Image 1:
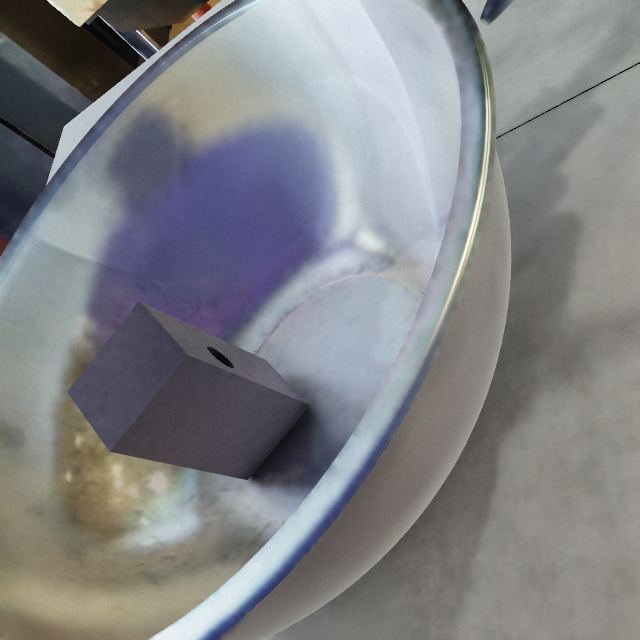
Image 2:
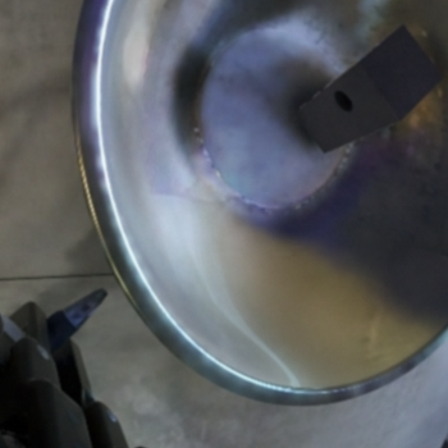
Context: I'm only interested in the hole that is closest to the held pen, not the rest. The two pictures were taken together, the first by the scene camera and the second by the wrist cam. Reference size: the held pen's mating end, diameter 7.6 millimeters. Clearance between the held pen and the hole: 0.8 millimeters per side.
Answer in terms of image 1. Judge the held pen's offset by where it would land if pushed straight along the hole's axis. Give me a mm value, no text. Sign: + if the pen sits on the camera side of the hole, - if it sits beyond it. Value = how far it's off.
3.6
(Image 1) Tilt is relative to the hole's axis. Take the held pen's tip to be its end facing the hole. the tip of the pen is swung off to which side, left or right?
right
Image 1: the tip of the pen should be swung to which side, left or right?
left
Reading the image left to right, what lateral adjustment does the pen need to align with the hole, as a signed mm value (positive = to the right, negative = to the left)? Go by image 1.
+1.7 mm
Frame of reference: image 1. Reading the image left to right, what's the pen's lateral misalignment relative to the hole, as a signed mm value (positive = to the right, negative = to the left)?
-1.7 mm
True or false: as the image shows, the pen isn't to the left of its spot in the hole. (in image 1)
False
